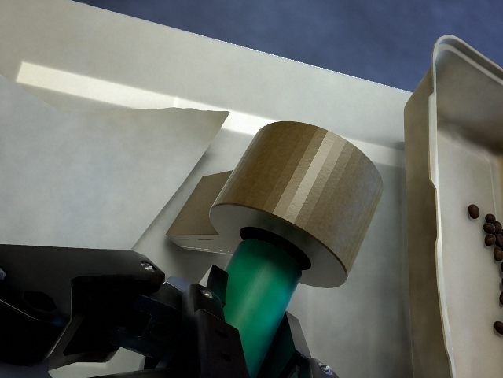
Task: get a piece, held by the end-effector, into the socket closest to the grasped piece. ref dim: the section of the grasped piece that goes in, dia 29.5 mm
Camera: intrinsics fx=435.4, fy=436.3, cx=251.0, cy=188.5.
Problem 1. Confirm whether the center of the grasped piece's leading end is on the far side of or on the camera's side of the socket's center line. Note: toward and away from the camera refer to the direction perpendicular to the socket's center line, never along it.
Far side
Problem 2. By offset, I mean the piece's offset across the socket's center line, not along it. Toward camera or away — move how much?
3.9 mm toward the camera.
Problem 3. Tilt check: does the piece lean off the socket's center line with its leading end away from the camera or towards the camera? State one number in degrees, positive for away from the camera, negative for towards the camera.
9
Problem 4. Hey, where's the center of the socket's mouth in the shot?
(274, 249)
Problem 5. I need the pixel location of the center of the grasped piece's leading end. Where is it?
(269, 260)
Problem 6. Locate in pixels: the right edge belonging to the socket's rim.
(310, 267)
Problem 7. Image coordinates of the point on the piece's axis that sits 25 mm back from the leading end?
(243, 313)
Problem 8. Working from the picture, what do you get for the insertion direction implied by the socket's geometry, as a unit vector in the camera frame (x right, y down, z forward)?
[0.45, -0.79, 0.42]
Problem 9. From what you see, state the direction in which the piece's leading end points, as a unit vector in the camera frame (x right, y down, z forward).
[0.42, -0.72, 0.55]
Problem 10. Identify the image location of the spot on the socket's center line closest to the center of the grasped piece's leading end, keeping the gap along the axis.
(270, 258)
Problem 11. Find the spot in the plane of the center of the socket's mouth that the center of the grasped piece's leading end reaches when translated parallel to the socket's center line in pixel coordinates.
(273, 252)
